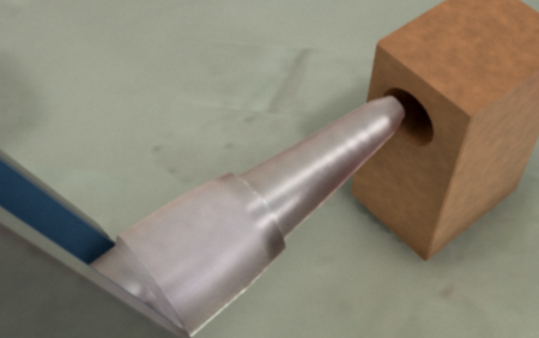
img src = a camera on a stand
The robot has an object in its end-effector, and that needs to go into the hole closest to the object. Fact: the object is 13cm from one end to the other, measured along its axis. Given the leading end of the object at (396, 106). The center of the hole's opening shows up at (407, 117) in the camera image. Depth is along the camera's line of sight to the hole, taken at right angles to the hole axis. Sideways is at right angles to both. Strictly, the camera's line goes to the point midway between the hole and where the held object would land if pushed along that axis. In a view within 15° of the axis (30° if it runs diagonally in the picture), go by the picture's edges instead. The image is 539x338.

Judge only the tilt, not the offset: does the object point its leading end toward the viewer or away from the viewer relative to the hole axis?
toward
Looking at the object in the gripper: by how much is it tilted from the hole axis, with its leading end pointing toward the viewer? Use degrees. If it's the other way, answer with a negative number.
7
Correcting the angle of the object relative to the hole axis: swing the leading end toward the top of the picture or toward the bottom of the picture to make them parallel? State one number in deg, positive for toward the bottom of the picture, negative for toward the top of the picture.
2
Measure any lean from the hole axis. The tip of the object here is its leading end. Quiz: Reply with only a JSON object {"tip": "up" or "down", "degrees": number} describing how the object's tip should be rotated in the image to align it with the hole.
{"tip": "down", "degrees": 2}
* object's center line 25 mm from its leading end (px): (297, 178)
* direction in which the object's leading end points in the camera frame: [0.78, -0.53, 0.33]
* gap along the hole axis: 1.2 mm
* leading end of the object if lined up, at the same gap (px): (403, 120)
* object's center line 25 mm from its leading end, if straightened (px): (299, 170)
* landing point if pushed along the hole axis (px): (400, 103)
